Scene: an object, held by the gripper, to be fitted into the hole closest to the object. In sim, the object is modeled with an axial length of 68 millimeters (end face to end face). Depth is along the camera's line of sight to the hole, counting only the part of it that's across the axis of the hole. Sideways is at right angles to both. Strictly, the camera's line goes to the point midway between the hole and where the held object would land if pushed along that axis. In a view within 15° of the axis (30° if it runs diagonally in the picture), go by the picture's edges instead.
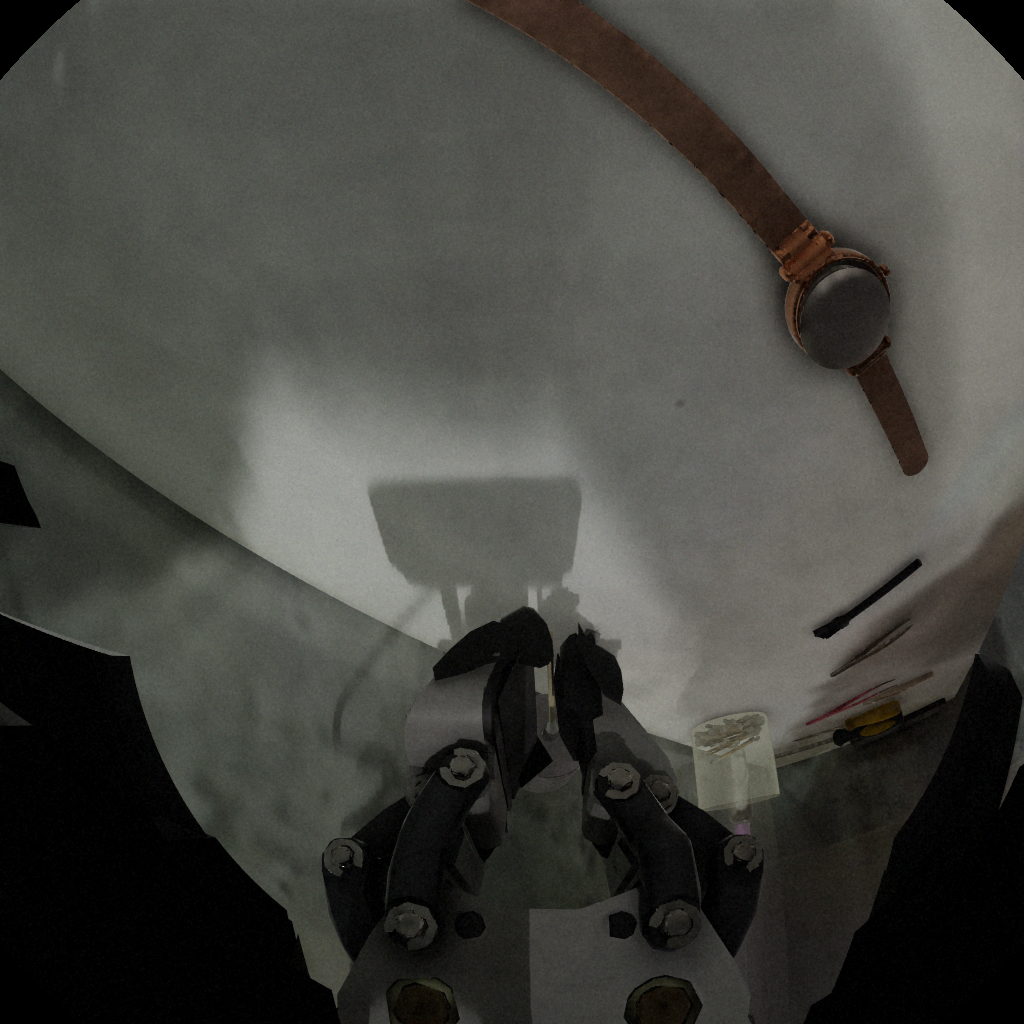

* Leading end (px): (552, 734)
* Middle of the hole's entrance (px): (549, 734)
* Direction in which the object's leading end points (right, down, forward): [0.08, 0.79, 0.61]
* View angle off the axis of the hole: 16°
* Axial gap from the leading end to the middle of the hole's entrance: 19 mm
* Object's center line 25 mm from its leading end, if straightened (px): (559, 716)
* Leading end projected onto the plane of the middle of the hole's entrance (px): (548, 744)
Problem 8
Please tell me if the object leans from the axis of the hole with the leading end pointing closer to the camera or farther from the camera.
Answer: Closer
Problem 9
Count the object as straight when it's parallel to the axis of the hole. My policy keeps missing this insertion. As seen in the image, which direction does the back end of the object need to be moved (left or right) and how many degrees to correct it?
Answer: Right, 9 degrees
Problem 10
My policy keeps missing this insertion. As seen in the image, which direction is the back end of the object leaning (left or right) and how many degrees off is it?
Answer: Left, 9 degrees
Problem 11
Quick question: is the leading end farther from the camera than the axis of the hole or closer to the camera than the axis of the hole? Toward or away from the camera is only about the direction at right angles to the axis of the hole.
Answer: Closer
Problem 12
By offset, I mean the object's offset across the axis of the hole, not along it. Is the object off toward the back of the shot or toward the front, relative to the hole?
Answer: Toward the front
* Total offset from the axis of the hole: 5 mm
